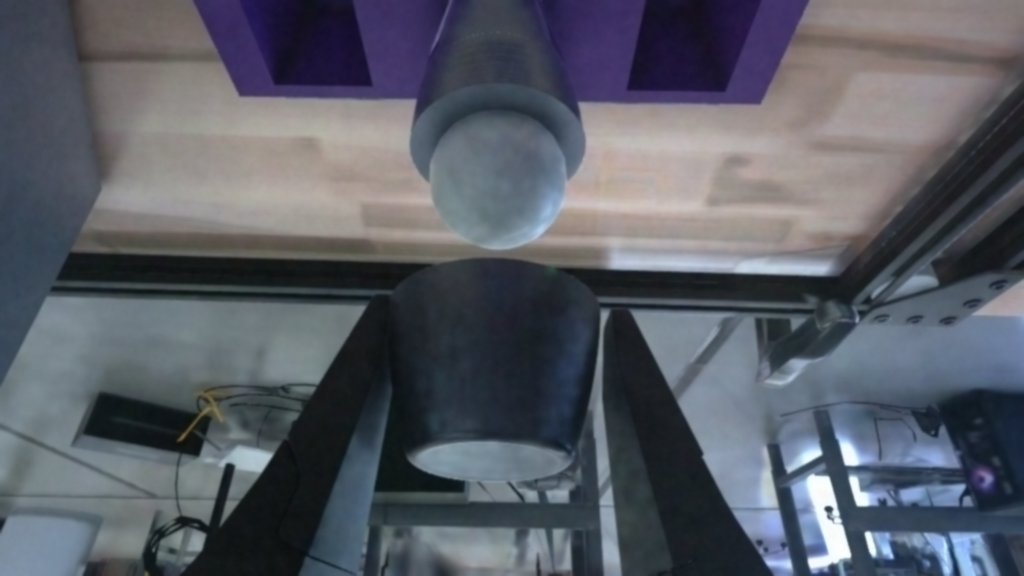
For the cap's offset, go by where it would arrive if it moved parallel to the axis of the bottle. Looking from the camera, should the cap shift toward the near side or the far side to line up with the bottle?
Near side
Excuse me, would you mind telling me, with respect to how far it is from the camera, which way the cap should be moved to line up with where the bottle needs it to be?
Nearer the camera
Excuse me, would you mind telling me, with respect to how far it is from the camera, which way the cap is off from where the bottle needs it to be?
Too far from the camera
